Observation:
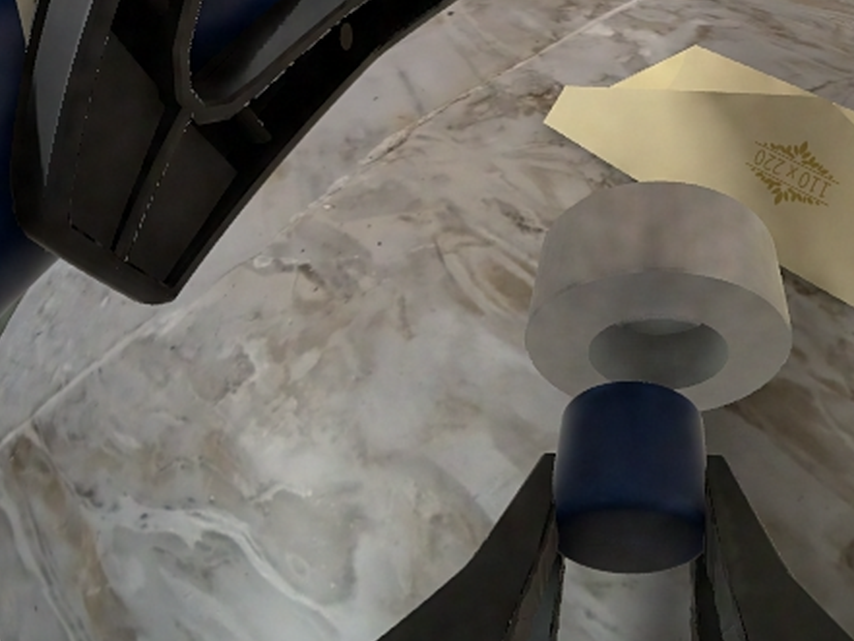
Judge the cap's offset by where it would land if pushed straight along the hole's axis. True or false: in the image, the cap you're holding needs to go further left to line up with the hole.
False

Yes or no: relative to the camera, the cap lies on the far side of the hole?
Yes

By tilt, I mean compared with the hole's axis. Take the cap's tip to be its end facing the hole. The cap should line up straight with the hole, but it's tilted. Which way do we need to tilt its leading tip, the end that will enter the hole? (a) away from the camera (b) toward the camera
b

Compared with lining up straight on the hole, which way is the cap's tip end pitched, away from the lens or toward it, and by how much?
Away from the lens, 15°
